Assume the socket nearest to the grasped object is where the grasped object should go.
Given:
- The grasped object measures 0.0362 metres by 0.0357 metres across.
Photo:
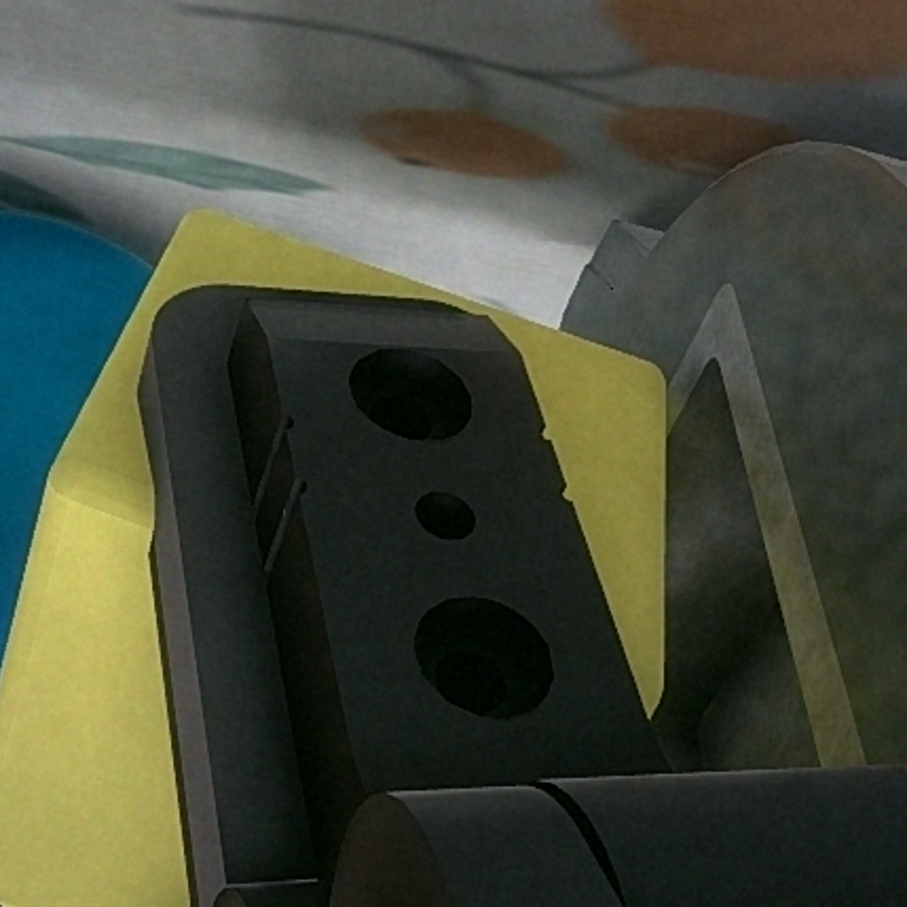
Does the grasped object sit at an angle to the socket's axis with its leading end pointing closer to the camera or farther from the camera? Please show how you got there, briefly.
If it were straight, the grasped object would be seen about 71° from end-on
It's seen about 78° from end-on
Its tail end leans 78 - 71 = 7° farther from the camera, so its leading end points closer to the camera
=> closer
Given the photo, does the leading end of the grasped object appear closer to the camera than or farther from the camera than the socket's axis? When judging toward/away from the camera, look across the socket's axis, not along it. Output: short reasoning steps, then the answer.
Leading end at (569, 700), socket at (643, 743)
Gap along the axis ≈ 4.1 mm
Pushed straight in, it lands at (624, 710)
Its miss has a component of 23.6 px farther from the camera
Scale that way ≈ 5.35 px/mm
Offset = 23.6 / 5.35 = 4.4 mm
=> farther
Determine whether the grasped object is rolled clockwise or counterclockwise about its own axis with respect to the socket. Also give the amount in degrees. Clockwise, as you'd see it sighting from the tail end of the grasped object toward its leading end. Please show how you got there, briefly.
Across its leading end, its midline runs from (483, 865) to (672, 504)
Matched to the socket, that would run from (485, 846) to (671, 521)
So it's rolled about 6° counterclockwise
=> counterclockwise, 6°
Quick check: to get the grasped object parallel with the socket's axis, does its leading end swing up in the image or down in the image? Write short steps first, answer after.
Leading end at (569, 700)
30 mm back along its center line: (154, 560)
If it were straight, that would be at (136, 623)
The difference has a component of 67.1 px up in the image
At about 15.28 px/mm, that's 67.1 / 15.28 = 4.4 mm
Its tail end leans asin(4.4 / 30) = 8° that way, so its leading end points down in the image
=> up
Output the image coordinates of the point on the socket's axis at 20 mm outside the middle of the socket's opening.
(354, 693)
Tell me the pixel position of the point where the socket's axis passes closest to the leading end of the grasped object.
(586, 733)
